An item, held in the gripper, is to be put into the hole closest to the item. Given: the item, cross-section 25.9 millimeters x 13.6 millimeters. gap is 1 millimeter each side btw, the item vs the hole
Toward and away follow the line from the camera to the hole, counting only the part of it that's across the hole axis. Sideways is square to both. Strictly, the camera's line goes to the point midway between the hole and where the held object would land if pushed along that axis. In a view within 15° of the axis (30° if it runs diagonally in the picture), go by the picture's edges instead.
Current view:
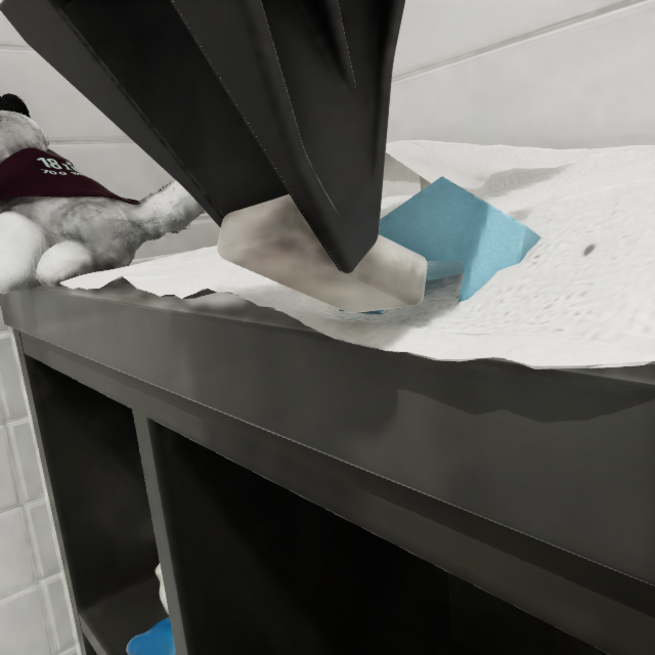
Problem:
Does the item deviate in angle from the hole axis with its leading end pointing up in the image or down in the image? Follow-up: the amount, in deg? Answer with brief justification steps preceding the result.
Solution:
Leading end at [390, 287]
30 mm back along its center line: [310, 250]
If it were straight, that would be at [310, 250]
The difference has a component of 0.6 px down in the image
At about 4.36 px/mm, that's 0.6 / 4.36 = 0.1 mm
Its tail end leans asin(0.1 / 30) = 0° that way
=> 0 degrees

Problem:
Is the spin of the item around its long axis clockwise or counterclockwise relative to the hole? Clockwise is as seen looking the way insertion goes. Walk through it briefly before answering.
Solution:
Across its leading end, its midline runs from [388, 310] to [392, 264]
Matched to the hole, that would run from [385, 310] to [395, 264]
So it's rolled about 7° counterclockwise
=> Counterclockwise

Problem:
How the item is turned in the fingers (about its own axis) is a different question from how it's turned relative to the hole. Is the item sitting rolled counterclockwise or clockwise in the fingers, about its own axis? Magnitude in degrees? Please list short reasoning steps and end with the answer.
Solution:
Across its leading end, its midline runs from [388, 310] to [392, 264]
Square in the fingers, that would run from [385, 310] to [394, 264]
So it's rolled about 7° counterclockwise
=> 7 degrees counterclockwise

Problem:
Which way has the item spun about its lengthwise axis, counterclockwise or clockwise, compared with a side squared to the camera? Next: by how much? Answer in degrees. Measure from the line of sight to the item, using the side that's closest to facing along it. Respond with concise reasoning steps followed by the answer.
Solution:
Across its leading end, its midline runs from [388, 310] to [392, 264]
Square to the camera, that would run from [380, 309] to [400, 265]
So it's rolled about 25° counterclockwise
=> 25 degrees counterclockwise
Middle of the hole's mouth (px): [418, 287]
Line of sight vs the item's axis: 42 degrees
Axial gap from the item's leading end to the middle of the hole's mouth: 11.6 mm
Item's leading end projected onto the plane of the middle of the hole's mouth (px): [416, 299]
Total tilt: 0 degrees
